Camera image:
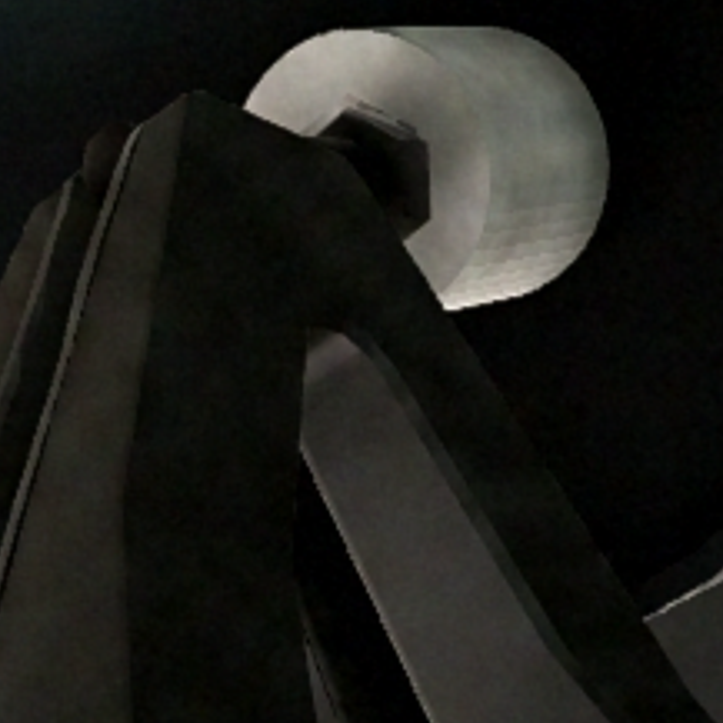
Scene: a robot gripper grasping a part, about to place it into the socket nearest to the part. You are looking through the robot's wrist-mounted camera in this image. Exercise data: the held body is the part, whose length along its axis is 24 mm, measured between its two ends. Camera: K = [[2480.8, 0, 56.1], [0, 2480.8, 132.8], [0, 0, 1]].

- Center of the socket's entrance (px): (356, 176)
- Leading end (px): (383, 185)
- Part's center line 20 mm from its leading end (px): (159, 176)
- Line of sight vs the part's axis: 38.3 deg
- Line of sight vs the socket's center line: 28.8 deg
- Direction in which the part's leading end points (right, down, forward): [0.72, 0.04, 0.70]
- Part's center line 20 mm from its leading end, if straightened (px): (211, 206)
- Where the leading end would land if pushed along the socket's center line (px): (396, 184)
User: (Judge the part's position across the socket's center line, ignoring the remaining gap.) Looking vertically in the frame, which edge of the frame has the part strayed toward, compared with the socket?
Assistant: The bottom edge
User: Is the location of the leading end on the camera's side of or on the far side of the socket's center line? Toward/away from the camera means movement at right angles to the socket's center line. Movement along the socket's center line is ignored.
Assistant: Camera's side
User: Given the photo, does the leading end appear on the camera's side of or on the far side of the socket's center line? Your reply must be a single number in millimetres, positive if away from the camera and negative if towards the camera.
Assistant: -2.7
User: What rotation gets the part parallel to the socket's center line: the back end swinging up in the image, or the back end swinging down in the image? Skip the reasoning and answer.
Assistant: Down
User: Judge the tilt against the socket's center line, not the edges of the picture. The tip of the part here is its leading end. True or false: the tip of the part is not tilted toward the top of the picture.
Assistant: True
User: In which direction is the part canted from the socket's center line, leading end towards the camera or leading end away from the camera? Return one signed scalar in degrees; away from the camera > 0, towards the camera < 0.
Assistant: -9.7
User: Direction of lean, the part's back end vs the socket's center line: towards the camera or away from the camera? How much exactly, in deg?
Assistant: Away, 9.7 deg
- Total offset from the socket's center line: 2.8 mm
